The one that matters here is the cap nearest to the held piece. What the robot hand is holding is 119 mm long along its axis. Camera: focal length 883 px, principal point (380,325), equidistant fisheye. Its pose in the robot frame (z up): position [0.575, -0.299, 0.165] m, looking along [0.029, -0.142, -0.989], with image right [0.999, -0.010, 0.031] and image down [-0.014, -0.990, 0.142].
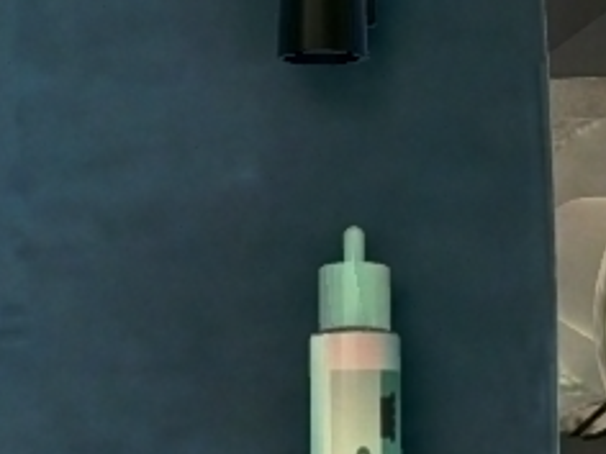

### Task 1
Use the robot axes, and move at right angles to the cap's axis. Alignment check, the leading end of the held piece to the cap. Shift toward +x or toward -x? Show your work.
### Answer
Move to the right ≈ -5.5 mm, along [1.00, 0.00, -0.02]
Move further from the camera ≈ -4.3 mm, along [-0.02, 0.00, -1.00]
x: -5.5 × 1.0 + -4.3 × -0.02 = -5.4 mm
So: -x
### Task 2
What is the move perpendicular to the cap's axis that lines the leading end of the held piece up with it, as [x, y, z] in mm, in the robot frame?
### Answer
[-5.4, 0.0, 4.4]
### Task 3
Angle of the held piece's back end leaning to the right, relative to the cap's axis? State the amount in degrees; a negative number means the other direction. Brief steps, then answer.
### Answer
Leading end at (353,226)
30 mm back along its center line: (355,391)
If it were straight, that would be at (356,387)
The difference has a component of 1.2 px to the left
At about 5.49 px/mm, that's 1.2 / 5.49 = 0.2 mm
Its back end leans asin(0.2 / 30) = 0° that way
So: 0
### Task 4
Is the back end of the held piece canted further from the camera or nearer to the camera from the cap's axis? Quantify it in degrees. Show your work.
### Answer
If it were straight, the held piece would be seen about 92° from end-on
It's seen about 76° from end-on
Its back end leans 92 - 76 = 16° nearer to the camera, so its leading end points further from the camera
So: nearer, 16 deg
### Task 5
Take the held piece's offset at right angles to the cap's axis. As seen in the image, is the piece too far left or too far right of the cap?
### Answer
Too far right
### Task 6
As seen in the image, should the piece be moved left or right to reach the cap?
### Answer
Left
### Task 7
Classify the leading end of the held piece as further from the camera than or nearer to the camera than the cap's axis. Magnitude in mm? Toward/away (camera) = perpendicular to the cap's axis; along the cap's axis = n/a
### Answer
Can't tell exactly from this view: probably between 1.0 mm nearer and 12.0 mm further. I'd look again from closer, or from another side.
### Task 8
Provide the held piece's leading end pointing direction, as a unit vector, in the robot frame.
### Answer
[0.00, 0.96, -0.26]
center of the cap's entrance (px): (321,58)
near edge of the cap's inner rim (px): (321,52)
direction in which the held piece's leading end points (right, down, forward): [-0.01, -0.99, 0.12]
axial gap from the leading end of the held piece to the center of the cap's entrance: 30.2 mm
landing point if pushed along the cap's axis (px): (352,62)
